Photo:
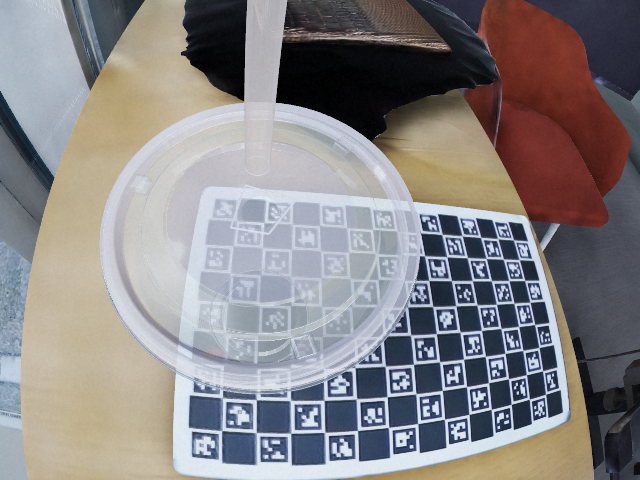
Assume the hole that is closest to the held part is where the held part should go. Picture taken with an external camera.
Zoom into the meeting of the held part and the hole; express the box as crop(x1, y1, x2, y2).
crop(150, 40, 430, 320)
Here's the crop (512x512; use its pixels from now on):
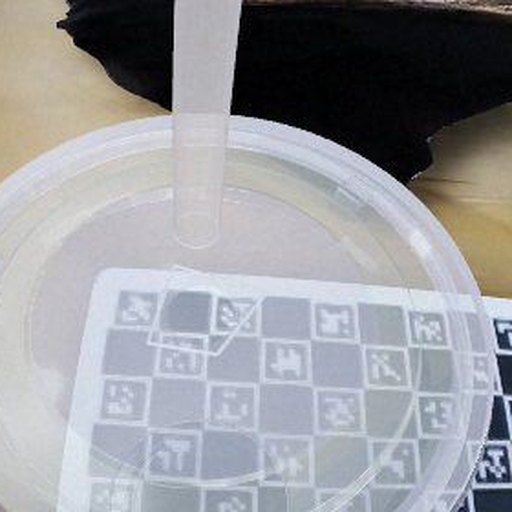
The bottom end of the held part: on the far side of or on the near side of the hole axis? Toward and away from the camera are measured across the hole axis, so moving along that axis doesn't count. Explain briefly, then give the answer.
Leading end at [197, 230], hole at [204, 304]
Gap along the axis ≈ 22.6 mm
Pushed straight in, it lands at [197, 322]
Its miss has a component of 18.3 px to the near side
Scale that way ≈ 5.31 px/mm
Offset = 18.3 / 5.31 = 3.4 mm
=> Near side
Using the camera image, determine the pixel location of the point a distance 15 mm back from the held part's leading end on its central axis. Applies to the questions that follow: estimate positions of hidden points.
[199, 142]
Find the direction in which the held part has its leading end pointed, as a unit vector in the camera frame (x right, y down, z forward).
[-0.17, 0.45, 0.88]
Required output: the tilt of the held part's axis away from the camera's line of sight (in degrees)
40 deg
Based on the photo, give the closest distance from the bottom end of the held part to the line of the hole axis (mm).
3.6 mm
